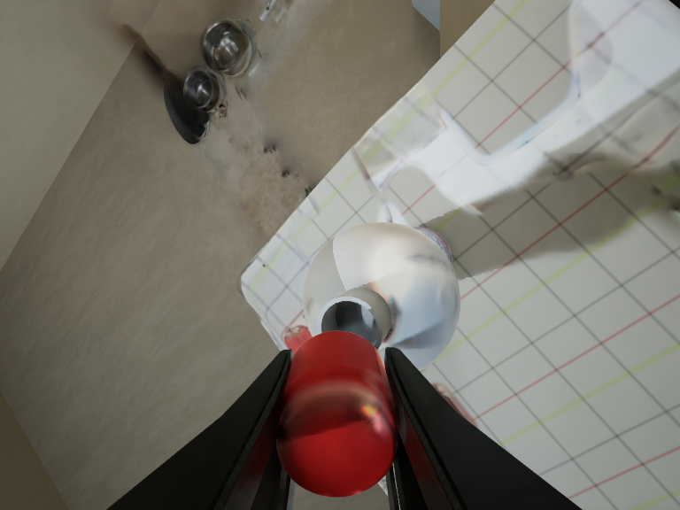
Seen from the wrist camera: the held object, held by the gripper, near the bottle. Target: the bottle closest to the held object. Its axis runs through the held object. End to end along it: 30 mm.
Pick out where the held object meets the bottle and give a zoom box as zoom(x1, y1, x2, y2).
zoom(180, 270, 400, 490)
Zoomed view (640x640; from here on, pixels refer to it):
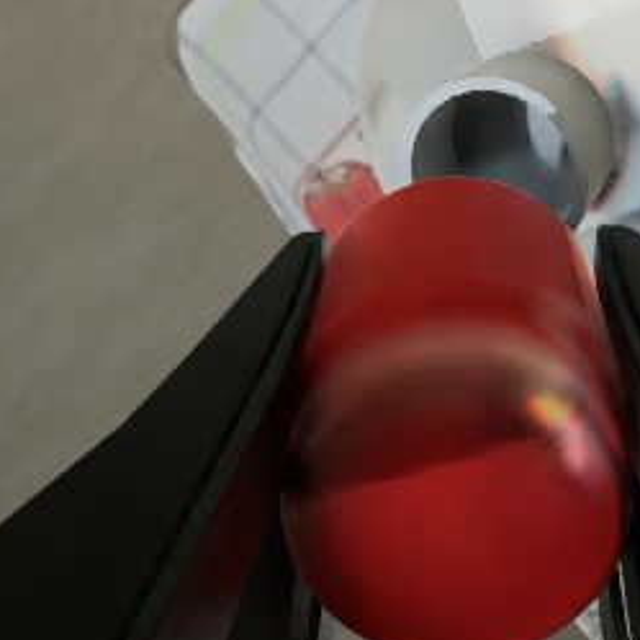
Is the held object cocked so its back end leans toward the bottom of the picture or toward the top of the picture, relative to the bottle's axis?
Down
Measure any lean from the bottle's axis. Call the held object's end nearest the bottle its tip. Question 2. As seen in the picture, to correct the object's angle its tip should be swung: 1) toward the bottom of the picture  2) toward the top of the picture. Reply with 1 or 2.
1
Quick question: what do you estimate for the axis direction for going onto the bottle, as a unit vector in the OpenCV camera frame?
[0.33, -0.09, 0.94]
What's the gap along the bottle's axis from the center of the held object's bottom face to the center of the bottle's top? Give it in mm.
11.7 mm
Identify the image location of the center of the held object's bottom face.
[458, 302]
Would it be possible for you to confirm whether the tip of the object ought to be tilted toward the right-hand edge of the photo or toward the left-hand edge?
It ought to be tilted toward the right-hand edge.
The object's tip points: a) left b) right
a
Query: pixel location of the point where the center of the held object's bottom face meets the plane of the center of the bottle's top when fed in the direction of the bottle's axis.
[492, 257]
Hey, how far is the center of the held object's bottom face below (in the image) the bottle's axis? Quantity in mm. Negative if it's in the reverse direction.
9.7
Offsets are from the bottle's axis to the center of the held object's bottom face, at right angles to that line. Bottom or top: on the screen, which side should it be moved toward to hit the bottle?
top
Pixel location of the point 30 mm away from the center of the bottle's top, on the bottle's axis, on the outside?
[379, 285]
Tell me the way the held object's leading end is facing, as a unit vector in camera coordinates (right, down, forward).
[-0.01, -0.16, 0.99]
